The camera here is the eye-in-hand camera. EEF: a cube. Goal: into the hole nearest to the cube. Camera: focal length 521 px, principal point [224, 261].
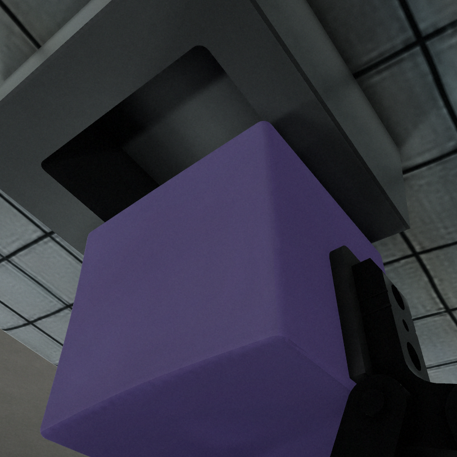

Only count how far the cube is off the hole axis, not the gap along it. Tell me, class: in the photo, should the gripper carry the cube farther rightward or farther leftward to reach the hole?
It should carry it farther leftward.
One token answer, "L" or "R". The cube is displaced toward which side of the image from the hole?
R
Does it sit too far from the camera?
Yes.
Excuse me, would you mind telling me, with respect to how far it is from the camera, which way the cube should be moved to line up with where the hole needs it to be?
Nearer the camera
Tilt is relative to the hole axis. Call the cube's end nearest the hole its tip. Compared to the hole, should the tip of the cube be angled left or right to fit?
Right.
